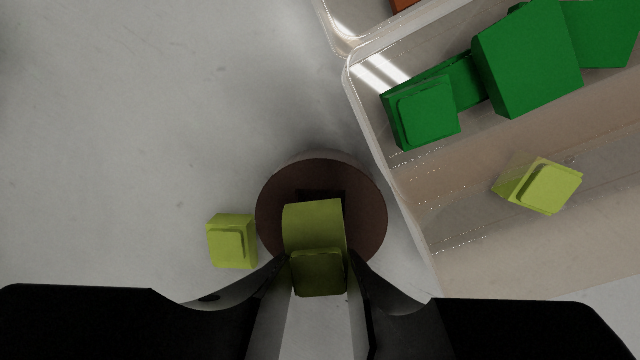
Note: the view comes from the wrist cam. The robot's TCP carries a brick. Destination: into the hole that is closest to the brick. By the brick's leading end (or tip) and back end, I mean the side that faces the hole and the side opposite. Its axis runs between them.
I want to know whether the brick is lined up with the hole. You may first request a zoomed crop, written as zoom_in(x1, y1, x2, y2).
zoom_in(250, 130, 400, 280)
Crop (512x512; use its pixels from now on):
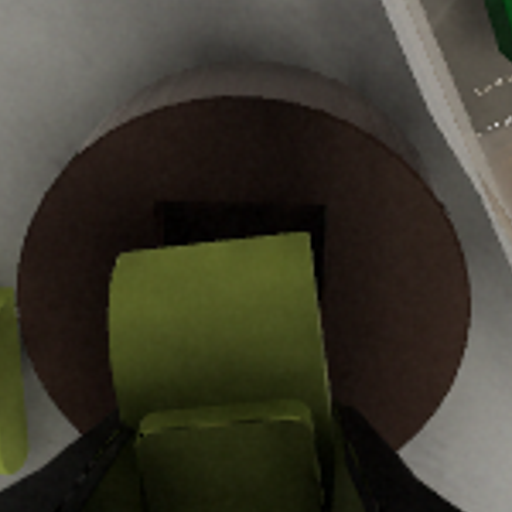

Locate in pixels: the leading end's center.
(234, 367)

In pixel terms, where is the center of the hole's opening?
(239, 317)

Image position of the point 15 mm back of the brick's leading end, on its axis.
(228, 418)

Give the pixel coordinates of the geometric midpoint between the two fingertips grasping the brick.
(239, 392)

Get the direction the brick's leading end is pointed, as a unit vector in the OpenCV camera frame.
[0.05, -0.31, 0.95]

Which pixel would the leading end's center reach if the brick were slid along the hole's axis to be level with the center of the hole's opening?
(241, 314)

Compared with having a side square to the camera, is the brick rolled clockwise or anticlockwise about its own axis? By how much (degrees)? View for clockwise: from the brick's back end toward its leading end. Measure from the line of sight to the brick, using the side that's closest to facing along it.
14° anticlockwise

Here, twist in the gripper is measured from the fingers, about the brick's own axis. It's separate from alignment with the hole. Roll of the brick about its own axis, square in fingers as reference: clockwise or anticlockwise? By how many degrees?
8° anticlockwise

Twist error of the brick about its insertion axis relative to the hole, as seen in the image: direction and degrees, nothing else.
counterclockwise 9°
